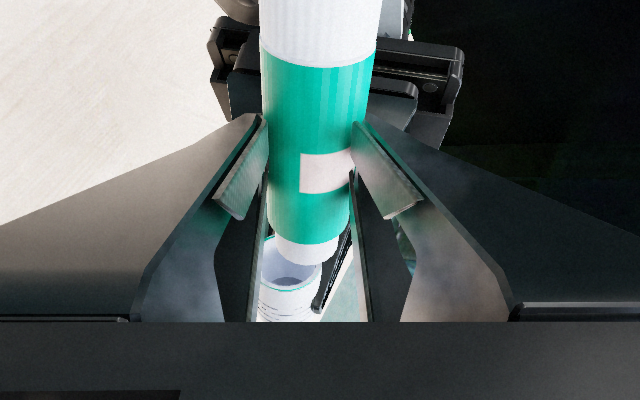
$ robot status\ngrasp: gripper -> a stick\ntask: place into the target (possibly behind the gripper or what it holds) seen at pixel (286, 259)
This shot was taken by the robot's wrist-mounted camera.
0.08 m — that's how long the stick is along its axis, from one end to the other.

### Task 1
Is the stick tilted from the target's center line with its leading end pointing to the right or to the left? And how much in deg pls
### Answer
0 degrees
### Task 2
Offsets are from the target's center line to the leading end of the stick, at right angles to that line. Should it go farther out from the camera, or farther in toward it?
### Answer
Farther out from the camera, 3 mm.
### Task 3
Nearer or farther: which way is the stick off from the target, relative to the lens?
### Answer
Nearer
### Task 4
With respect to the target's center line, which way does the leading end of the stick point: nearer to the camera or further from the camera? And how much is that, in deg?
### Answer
nearer, 1 degree
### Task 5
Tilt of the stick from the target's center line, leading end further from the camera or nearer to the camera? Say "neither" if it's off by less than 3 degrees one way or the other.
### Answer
neither
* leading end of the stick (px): [306, 239]
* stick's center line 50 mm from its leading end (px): [314, 103]
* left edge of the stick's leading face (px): [275, 238]
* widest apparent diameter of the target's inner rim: 62 px
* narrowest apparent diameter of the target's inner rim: 51 px
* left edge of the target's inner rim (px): [255, 259]
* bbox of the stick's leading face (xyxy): [275, 216, 337, 265]
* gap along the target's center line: 15 mm
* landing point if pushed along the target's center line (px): [305, 266]
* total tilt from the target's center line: 1 degree
